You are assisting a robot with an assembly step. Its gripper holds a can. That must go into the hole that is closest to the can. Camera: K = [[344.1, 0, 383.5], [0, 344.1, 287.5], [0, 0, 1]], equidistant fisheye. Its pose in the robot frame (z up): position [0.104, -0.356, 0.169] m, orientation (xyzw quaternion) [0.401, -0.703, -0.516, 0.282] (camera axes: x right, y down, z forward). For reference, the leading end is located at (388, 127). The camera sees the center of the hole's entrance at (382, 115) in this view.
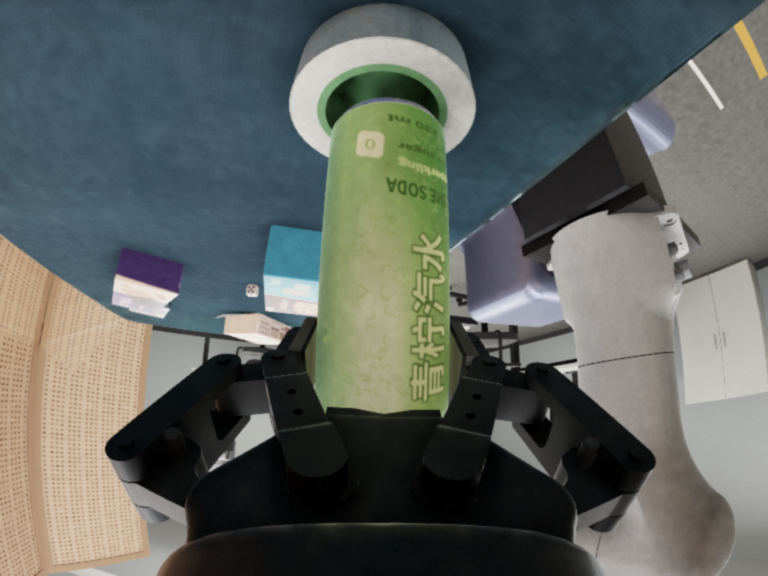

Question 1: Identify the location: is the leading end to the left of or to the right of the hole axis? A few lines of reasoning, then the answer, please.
Leading end at (388, 127), hole at (382, 115)
Gap along the axis ≈ 5.2 mm
Pushed straight in, it lands at (388, 120)
Its miss has a component of 6.3 px to the right
Scale that way ≈ 1.95 px/mm
Offset = 6.3 / 1.95 = 3.2 mm
Final answer: Right
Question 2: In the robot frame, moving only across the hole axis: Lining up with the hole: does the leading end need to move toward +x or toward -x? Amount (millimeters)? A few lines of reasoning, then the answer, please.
Move to the right ≈ -3.2 mm, along [-0.53, -0.85, 0.00]
Move further from the camera ≈ -3.5 mm, along [-0.85, 0.53, 0.00]
x: -3.2 × -0.53 + -3.5 × -0.85 = 4.7 mm
Final answer: 4.7 mm +x
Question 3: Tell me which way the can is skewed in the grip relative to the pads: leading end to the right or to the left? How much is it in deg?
0°
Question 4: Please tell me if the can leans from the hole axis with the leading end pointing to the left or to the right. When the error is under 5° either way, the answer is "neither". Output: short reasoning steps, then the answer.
Leading end at (388, 127)
50 mm back along its center line: (386, 217)
If it were straight, that would be at (387, 209)
The difference has a component of 0.7 px to the left
At about 2.26 px/mm, that's 0.7 / 2.26 = 0.3 mm
Its back end leans asin(0.3 / 50) = 0° that way
Final answer: neither
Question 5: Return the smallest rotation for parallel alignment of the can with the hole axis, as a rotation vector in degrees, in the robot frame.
[5, 7, 0]
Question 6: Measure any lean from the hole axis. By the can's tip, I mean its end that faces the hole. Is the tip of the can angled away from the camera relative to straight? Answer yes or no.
no
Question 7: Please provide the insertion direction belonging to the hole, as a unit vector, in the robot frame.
[0.00, 0.00, -1.00]
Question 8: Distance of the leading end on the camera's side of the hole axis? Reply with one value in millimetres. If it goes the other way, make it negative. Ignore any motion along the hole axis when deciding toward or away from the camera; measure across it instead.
-3.5
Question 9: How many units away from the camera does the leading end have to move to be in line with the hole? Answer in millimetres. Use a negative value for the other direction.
-3.5
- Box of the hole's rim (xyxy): [325, 71, 439, 151]
